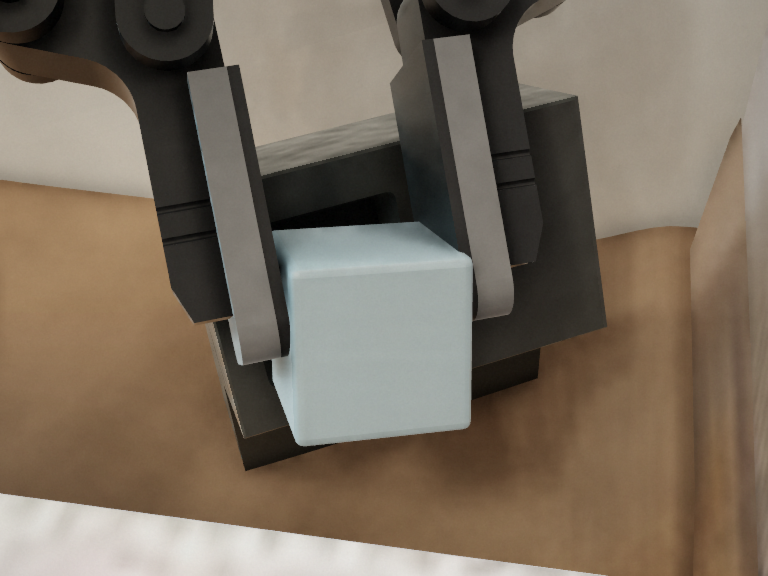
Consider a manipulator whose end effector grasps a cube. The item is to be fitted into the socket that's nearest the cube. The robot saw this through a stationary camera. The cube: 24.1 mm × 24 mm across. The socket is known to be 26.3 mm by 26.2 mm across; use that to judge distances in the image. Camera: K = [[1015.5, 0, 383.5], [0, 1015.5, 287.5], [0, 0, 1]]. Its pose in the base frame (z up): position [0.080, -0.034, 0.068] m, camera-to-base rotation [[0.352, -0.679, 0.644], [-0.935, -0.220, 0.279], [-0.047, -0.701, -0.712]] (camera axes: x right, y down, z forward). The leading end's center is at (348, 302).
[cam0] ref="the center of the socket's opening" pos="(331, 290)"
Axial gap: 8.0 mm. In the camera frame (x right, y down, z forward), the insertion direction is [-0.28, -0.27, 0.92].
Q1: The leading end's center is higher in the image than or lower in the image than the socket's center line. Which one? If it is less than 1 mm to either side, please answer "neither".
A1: neither
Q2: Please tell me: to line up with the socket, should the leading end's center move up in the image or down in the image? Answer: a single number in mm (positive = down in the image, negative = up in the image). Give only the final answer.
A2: 0.3
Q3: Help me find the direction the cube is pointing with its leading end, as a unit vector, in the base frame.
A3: [0.70, 0.54, -0.47]
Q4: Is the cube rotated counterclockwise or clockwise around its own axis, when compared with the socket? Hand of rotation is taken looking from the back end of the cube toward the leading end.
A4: clockwise
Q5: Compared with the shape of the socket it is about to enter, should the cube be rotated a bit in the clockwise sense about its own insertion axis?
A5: No
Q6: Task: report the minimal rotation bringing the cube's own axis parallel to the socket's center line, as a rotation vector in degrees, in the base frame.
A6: [2, 0, 2]
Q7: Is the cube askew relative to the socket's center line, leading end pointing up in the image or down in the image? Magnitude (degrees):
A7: down, 1°
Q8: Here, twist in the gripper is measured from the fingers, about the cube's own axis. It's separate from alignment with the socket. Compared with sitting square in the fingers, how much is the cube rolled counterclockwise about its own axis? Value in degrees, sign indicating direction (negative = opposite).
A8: -6
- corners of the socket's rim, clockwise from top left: (230, 233), (394, 190), (423, 343), (270, 388)
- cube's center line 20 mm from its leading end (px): (378, 344)
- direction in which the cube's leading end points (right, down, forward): [-0.23, -0.26, 0.94]
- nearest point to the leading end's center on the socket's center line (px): (344, 304)
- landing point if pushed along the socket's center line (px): (335, 288)
